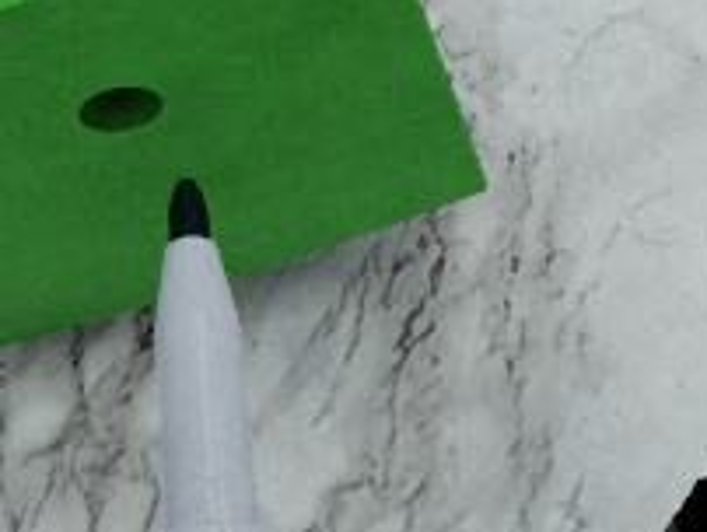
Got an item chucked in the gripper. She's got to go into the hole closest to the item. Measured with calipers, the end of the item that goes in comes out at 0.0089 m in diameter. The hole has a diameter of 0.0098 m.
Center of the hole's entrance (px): (120, 110)
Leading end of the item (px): (185, 178)
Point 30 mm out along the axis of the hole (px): (167, 357)
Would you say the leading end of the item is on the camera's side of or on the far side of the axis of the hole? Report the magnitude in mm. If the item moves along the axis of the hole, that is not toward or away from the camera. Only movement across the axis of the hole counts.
Far side, 1.7 mm
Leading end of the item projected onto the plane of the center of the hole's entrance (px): (170, 108)
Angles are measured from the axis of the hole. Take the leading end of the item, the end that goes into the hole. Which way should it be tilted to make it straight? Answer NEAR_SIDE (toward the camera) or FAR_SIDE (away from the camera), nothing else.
NEAR_SIDE
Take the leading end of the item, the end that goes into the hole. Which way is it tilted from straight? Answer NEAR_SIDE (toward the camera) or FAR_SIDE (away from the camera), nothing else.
FAR_SIDE
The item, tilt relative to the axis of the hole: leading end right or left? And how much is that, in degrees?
Right, 7°
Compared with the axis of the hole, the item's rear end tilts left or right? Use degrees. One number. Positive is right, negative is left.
-7
